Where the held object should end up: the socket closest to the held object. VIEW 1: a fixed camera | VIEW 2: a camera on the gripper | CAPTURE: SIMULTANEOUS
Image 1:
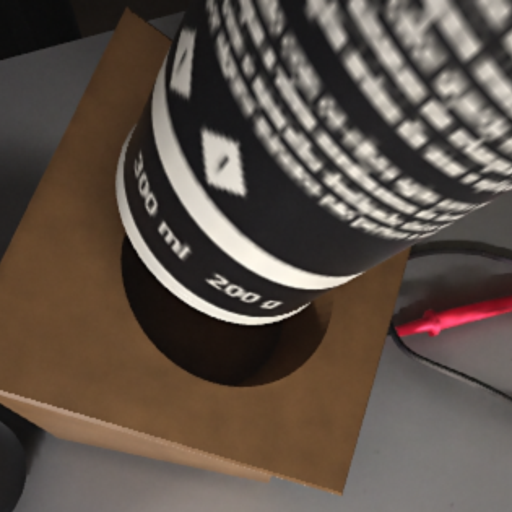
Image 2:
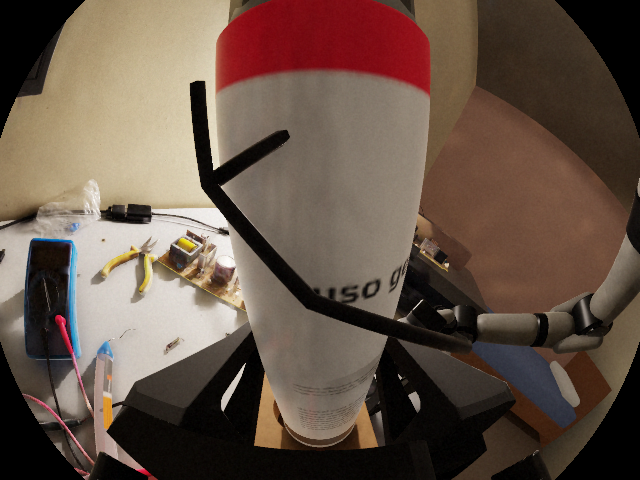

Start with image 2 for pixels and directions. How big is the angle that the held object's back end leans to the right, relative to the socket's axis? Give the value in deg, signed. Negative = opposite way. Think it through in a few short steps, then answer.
Leading end at (319, 415)
50 mm back along its center line: (320, 387)
If it were straight, that would be at (321, 377)
The difference has a component of 1.7 px to the left
At about 1.72 px/mm, that's 1.7 / 1.72 = 1.0 mm
Its back end leans asin(1.0 / 50) = 1° that way, so its leading end points to the right
Final answer: -1
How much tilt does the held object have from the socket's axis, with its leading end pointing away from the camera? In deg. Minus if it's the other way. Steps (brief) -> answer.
If it were straight, the held object would be seen about 28° from end-on
It's seen about 19° from end-on
Its back end leans 28 - 19 = 9° nearer to the camera, so its leading end points further from the camera
Final answer: +9
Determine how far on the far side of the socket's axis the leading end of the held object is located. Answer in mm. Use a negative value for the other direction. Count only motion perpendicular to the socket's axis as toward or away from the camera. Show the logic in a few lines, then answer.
Image 2: leading end at (319, 415), socket at (308, 406)
Image 1: leading end at (234, 218), socket at (240, 277)
Let g be the gap along the axis, d the offset away from image 2's camera, and s the offset to the right in image 2
s ≈ 8.4 mm
In image 2 it looks -7.2 mm out along the axis: 0.51 g + 0.86 d - 0.04 s = -7.2
In image 1 it looks 6.8 mm out along the axis: 0.43 g - 0.81 d - 0.4 s = 6.8
Solving: g = 4.1 mm, d = -10.4 mm
Final answer: -10.4
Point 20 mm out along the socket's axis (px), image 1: (274, 255)
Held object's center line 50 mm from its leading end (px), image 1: (370, 75)
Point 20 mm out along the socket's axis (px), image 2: (308, 393)
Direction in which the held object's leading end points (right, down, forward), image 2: [-0.01, 0.89, 0.46]
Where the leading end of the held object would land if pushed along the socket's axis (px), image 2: (319, 417)
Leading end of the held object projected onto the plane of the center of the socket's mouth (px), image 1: (229, 223)
